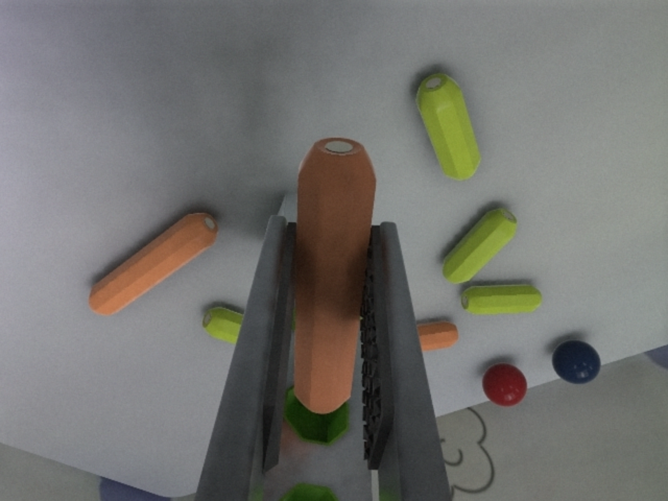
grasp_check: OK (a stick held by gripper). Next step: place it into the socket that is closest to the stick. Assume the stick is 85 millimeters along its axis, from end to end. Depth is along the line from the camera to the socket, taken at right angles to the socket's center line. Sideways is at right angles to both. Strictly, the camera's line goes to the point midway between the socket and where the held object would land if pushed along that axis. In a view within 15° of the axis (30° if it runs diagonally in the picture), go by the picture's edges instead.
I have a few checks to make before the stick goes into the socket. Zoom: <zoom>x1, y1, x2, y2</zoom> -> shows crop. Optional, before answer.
<zoom>220, 200, 480, 460</zoom>
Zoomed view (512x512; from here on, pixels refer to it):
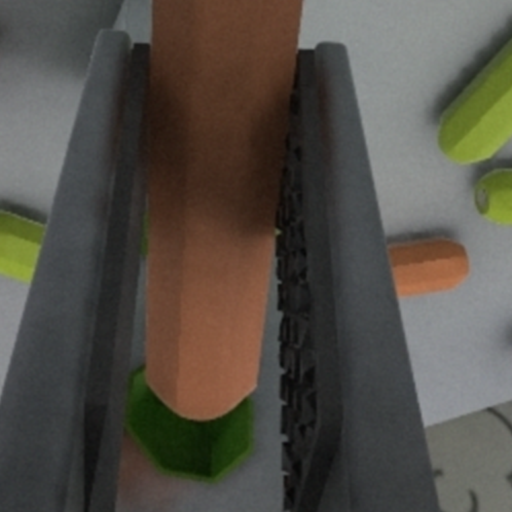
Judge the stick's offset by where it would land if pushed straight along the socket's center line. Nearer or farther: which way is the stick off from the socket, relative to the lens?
Farther
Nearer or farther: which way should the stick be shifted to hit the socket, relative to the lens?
Nearer
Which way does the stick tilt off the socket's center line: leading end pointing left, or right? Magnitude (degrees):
20 degrees right
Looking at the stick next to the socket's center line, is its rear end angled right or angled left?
Left
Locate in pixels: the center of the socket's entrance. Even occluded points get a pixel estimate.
(190, 412)
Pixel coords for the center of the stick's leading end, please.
(199, 391)
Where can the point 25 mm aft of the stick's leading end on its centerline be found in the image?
(207, 280)
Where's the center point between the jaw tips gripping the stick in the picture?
(217, 111)
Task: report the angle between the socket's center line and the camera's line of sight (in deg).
33
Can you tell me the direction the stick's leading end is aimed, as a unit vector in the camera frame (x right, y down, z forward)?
[-0.06, 0.82, 0.57]
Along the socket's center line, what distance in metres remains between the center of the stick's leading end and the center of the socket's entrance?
0.004 m
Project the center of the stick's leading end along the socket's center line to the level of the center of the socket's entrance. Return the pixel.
(190, 403)
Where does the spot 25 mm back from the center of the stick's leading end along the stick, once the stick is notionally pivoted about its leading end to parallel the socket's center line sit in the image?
(259, 309)
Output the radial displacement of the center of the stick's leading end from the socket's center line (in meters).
0.002
